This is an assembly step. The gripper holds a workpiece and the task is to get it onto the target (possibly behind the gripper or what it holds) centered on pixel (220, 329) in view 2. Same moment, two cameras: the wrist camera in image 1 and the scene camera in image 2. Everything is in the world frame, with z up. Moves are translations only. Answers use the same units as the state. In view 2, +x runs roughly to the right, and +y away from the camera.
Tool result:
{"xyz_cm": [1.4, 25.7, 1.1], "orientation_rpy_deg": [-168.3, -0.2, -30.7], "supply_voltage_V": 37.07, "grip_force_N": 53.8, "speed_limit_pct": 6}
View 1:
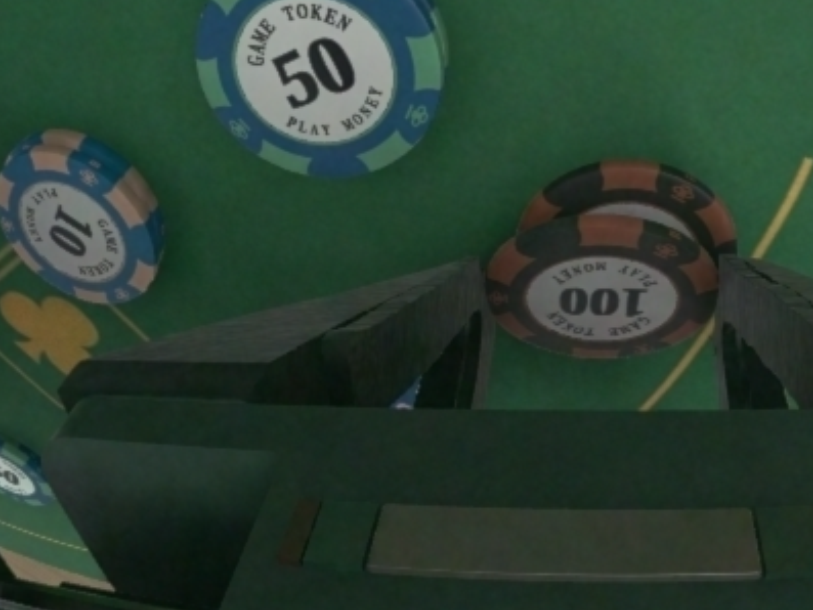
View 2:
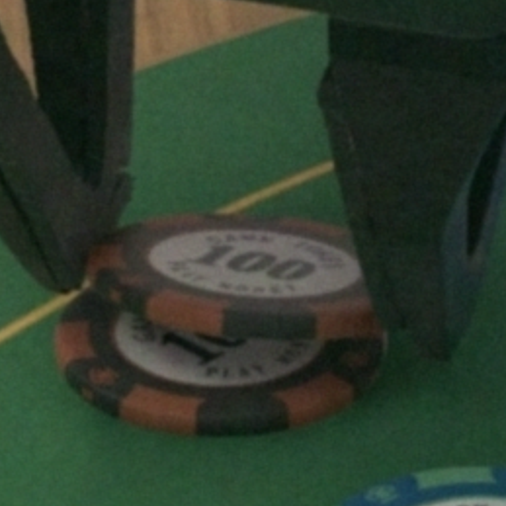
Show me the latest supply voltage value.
37.07 V
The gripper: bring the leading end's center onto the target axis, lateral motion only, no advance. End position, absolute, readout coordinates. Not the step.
[1.0, 25.9, 1.1]
